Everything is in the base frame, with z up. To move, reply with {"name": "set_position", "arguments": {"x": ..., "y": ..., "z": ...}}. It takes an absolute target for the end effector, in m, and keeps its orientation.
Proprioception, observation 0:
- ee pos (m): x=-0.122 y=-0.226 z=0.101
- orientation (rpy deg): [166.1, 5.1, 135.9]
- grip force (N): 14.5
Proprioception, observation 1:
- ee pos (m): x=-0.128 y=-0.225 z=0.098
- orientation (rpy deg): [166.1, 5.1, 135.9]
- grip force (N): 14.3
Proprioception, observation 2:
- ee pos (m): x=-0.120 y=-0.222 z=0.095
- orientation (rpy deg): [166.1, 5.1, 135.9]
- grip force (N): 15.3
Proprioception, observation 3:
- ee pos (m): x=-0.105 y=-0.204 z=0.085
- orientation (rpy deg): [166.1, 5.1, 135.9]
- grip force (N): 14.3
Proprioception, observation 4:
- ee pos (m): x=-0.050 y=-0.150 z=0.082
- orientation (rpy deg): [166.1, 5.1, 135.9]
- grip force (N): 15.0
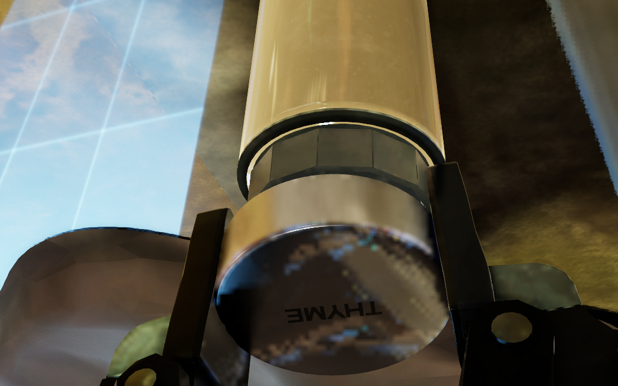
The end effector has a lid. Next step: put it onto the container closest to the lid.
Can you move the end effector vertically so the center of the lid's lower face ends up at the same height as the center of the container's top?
{"name": "set_position", "arguments": {"x": -0.050, "y": -0.150, "z": 0.076}}
